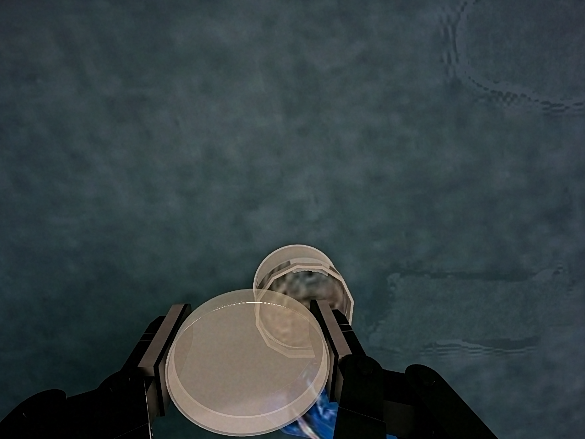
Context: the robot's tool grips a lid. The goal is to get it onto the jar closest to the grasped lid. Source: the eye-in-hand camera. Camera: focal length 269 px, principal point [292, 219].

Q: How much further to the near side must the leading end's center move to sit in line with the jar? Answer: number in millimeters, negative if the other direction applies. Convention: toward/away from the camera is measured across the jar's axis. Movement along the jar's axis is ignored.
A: -4

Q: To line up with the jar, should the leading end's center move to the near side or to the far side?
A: Far side

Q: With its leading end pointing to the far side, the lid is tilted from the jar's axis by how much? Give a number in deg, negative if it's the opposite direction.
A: -6

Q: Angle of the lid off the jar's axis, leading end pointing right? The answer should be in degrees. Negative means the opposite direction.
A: 1

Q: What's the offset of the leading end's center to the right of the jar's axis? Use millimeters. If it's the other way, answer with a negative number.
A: -27
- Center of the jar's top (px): [305, 312]
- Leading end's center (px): [251, 357]
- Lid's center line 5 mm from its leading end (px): [250, 367]
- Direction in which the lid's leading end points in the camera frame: [-0.12, -0.24, 0.96]
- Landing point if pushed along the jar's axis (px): [252, 315]
